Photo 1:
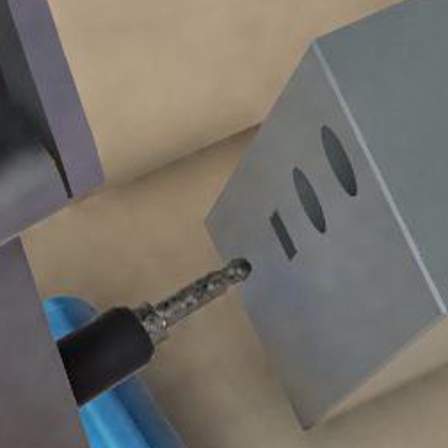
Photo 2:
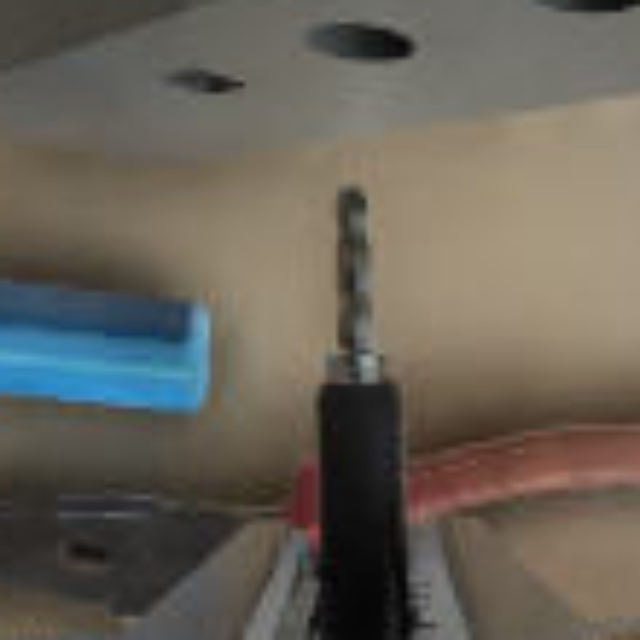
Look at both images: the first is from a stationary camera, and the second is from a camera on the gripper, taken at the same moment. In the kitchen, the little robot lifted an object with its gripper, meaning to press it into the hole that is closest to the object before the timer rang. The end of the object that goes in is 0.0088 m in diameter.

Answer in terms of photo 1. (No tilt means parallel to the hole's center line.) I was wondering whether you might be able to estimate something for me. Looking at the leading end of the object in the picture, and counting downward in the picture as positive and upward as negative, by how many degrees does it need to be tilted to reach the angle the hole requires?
+7°
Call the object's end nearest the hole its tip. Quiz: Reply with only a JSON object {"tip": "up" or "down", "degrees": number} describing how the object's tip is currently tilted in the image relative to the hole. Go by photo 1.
{"tip": "up", "degrees": 7}
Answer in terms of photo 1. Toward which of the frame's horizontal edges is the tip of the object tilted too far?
Toward the top edge
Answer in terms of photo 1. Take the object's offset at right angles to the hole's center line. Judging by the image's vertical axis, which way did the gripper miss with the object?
Down
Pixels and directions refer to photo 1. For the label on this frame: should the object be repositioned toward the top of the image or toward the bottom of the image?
Top
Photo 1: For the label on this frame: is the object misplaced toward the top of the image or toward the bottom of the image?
Bottom
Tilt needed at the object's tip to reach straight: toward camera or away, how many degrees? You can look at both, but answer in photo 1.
Toward, 2°
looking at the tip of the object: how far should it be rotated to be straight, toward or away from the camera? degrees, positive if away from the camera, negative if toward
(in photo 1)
-2°
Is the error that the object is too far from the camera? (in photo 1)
Yes
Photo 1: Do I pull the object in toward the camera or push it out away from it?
Pull it in toward the camera, 3.6 mm.
